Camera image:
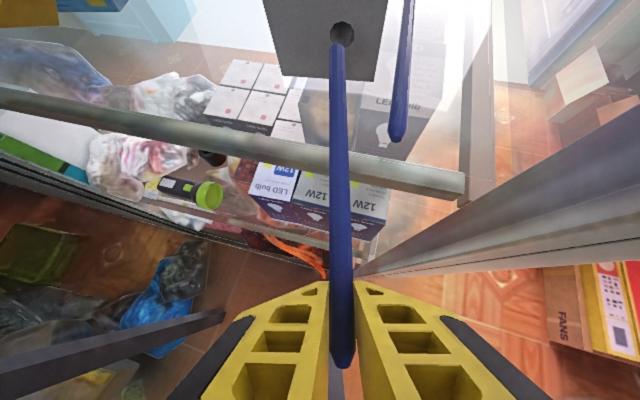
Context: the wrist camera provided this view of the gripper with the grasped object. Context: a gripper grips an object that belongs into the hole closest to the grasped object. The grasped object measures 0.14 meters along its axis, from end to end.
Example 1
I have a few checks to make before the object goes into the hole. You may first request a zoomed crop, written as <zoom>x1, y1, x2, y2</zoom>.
<zoom>280, 0, 410, 130</zoom>
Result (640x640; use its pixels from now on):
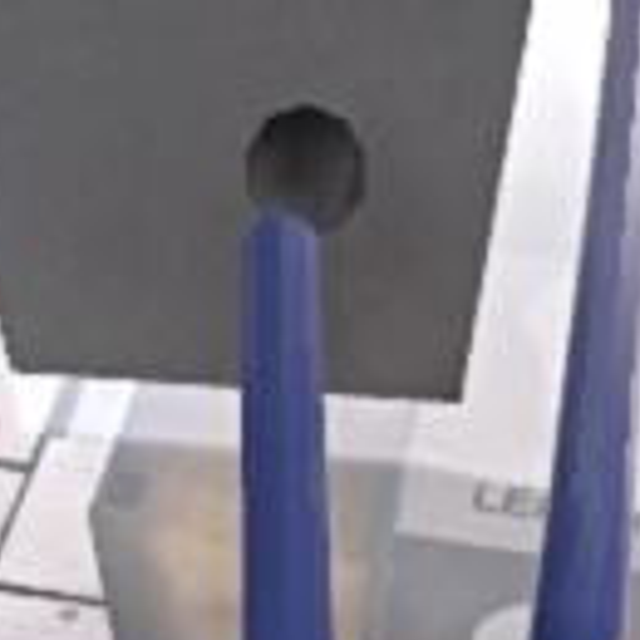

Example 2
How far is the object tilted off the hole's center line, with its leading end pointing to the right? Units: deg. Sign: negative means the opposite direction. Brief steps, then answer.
Leading end at (279,249)
30 mm back along its center line: (284,520)
If it were straight, that would be at (227,473)
The difference has a component of 67.6 px to the right
At about 10.68 px/mm, that's 67.6 / 10.68 = 6.3 mm
Its tail end leans asin(6.3 / 30) = 12° that way, so its leading end points to the left
Answer: -12

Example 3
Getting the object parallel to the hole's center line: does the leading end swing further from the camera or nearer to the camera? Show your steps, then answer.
Leading end at (279,249)
30 mm back along its center line: (284,520)
If it were straight, that would be at (227,473)
The difference has a component of 39.0 px further from the camera
At about 8.29 px/mm, that's 39.0 / 8.29 = 4.7 mm
Its tail end leans asin(4.7 / 30) = 9° that way, so its leading end points nearer to the camera
Answer: further

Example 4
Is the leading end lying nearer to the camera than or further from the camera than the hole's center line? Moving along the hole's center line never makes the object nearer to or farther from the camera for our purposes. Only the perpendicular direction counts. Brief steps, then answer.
Leading end at (279,249), hole at (305,175)
Gap along the axis ≈ 20.0 mm
Pushed straight in, it lands at (309,123)
Its miss has a component of 51.1 px nearer to the camera
Scale that way ≈ 9.91 px/mm
Offset = 51.1 / 9.91 = 5.2 mm
Answer: nearer

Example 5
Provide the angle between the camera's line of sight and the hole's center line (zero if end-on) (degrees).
32 degrees

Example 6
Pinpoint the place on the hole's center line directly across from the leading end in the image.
(276,299)
